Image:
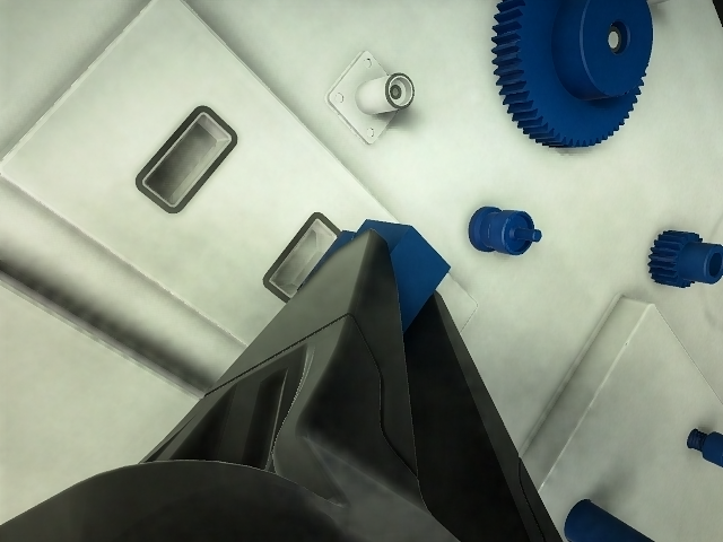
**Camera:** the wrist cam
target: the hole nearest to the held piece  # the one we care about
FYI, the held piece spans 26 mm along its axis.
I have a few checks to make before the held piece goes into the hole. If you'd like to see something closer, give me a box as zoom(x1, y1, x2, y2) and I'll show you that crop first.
zoom(220, 200, 390, 370)
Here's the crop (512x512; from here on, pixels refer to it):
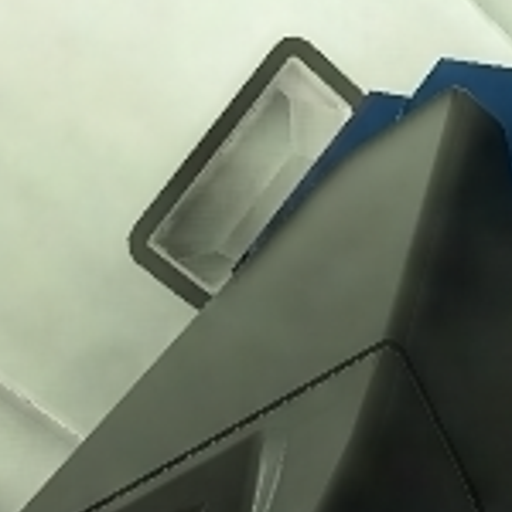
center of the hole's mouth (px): (268, 187)
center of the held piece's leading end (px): (339, 212)
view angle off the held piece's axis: 28°
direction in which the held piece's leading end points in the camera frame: [-0.49, -0.15, 0.86]
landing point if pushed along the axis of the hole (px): (243, 177)

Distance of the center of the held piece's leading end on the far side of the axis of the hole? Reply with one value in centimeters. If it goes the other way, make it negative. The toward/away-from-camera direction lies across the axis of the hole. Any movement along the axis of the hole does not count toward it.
-0.2
